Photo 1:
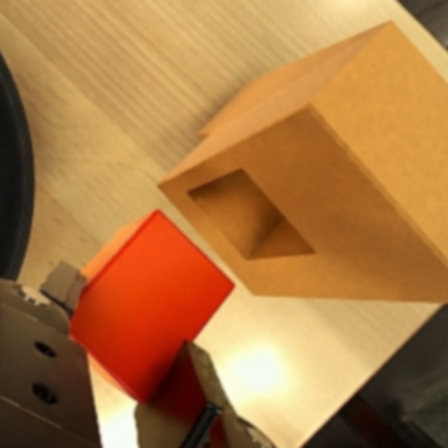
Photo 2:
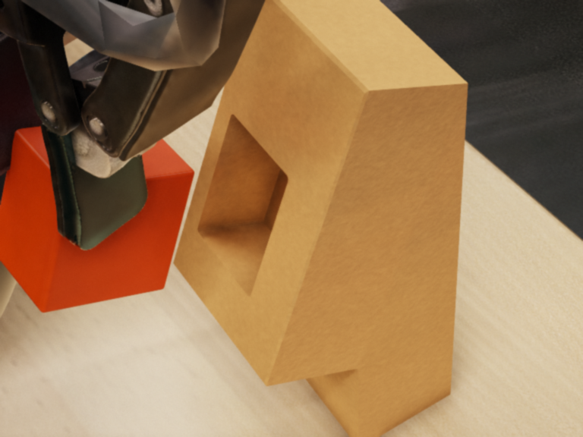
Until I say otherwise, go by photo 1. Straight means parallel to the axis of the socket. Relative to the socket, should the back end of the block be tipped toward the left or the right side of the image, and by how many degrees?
Toward the left side, 4 degrees
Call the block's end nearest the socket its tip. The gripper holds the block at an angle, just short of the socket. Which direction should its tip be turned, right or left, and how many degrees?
Right, 4 degrees
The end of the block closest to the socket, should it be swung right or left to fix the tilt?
It should be swung right.
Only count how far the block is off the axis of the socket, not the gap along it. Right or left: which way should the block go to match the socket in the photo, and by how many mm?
Right, 7.6 mm
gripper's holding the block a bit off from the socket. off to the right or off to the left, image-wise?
to the left
